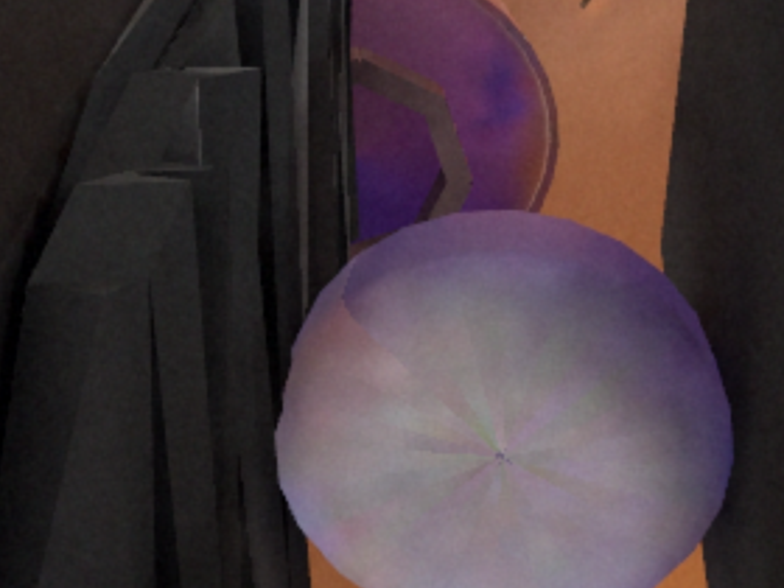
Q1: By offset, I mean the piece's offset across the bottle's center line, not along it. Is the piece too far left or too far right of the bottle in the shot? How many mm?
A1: Right, 5.8 mm

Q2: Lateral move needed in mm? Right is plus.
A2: -5.8 mm

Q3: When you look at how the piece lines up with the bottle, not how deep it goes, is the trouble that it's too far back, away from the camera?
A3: Yes

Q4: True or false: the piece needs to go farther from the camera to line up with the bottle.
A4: False

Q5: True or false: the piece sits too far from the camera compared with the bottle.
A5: True

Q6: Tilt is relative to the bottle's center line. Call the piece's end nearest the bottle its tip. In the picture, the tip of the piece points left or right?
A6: right

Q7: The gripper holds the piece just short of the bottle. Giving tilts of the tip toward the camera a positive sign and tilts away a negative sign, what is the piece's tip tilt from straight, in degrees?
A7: -3°

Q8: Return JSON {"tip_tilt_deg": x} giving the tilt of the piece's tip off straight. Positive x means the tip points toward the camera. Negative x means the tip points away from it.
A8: {"tip_tilt_deg": -3}
